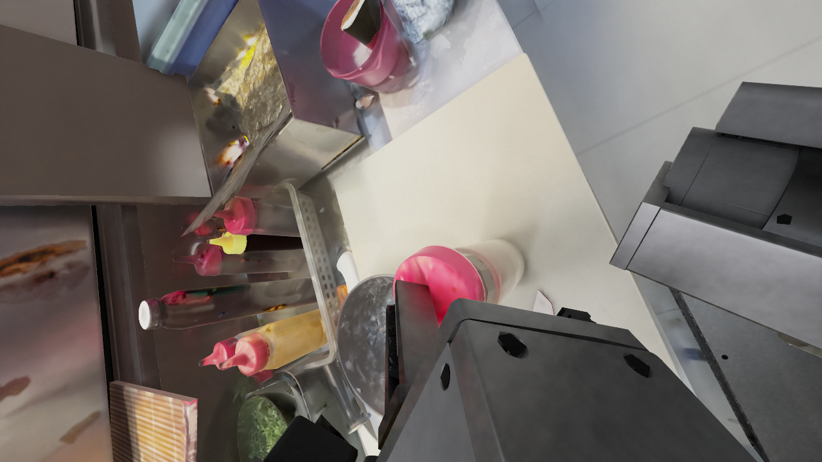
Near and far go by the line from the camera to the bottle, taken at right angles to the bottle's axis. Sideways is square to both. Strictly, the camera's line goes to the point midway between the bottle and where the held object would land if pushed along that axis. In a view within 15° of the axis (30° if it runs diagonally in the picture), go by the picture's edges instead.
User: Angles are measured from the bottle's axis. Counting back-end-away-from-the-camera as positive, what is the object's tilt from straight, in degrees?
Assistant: 9 degrees
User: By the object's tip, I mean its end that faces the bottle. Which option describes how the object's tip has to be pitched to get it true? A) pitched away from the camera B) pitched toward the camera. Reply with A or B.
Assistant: A
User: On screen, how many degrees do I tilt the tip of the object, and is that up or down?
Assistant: 10°, down
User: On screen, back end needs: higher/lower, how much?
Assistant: Higher, 10°
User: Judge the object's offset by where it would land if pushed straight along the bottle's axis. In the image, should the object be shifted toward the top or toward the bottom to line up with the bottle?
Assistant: Toward the bottom
